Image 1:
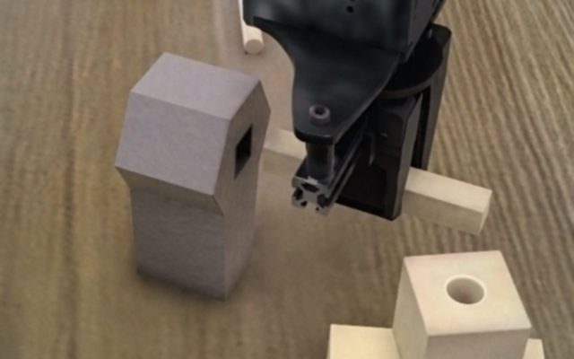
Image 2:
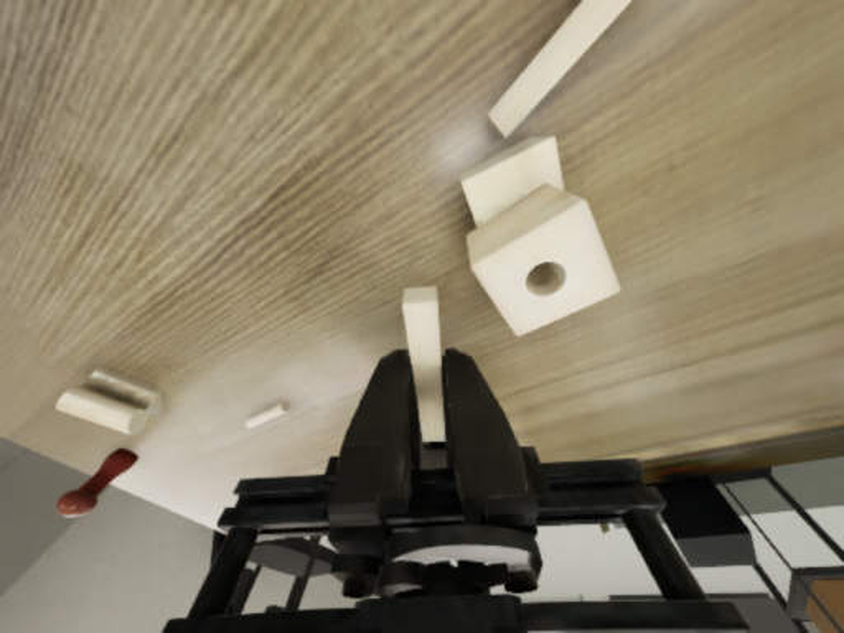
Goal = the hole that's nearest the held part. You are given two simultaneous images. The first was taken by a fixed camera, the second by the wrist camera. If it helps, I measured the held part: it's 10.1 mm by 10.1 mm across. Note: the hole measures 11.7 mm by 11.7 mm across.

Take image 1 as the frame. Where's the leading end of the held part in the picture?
[269, 148]
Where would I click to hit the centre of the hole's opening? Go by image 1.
[243, 151]
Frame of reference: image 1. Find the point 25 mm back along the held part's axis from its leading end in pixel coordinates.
[345, 171]
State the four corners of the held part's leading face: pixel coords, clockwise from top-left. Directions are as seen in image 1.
[275, 126], [275, 151], [262, 171], [262, 146]
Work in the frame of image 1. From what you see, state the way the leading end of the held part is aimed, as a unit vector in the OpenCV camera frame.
[-0.92, -0.28, 0.27]
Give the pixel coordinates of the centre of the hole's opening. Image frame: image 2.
[438, 435]
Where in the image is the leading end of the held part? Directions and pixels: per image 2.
[434, 431]
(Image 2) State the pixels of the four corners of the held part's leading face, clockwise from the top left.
[423, 421], [445, 420], [446, 441], [422, 442]
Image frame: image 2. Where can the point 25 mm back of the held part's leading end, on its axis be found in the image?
[430, 393]
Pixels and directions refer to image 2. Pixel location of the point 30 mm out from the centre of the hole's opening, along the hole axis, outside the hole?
[433, 392]
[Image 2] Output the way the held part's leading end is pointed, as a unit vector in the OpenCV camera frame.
[0.09, 0.83, 0.55]
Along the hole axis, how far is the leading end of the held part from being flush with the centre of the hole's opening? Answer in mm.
8.0 mm
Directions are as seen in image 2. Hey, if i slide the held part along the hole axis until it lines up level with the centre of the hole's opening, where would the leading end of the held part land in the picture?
[435, 441]
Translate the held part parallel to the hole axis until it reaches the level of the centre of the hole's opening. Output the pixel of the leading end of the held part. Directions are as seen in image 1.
[245, 142]
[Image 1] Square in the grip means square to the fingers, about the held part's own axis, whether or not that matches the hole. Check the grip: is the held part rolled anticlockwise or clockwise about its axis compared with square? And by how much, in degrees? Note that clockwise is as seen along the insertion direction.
1.4 degrees clockwise
